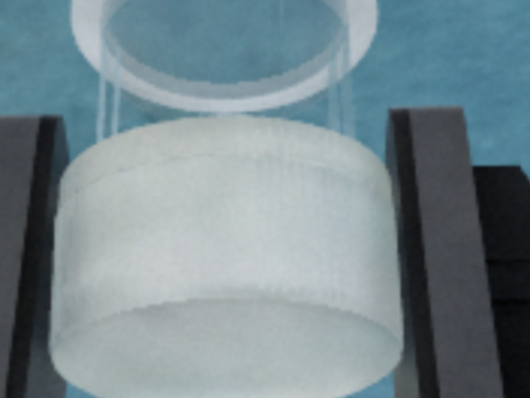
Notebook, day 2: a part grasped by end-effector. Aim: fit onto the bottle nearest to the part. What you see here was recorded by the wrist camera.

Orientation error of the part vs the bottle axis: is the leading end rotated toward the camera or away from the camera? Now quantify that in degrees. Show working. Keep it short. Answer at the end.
If it were straight, the part would be seen about 56° from end-on
It's seen about 66° from end-on
Its rear end leans 66 - 56 = 10° away from the camera, so its leading end points toward the camera
=> 10° toward

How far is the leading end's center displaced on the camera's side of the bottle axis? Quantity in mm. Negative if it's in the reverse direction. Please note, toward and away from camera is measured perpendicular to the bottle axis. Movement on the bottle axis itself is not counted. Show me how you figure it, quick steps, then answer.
Leading end at (225, 188), bottle at (225, 159)
Gap along the axis ≈ 4.5 mm
Pushed straight on, it lands at (225, 148)
Its miss has a component of 11.1 px toward the camera
Scale that way ≈ 6.16 px/mm
Offset = 11.1 / 6.16 = 1.8 mm
=> +1.8
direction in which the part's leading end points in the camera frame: [-0.03, -0.84, 0.53]
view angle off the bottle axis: 55°
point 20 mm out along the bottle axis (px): (226, 348)
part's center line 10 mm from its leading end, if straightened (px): (226, 282)
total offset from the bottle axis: 1.8 mm
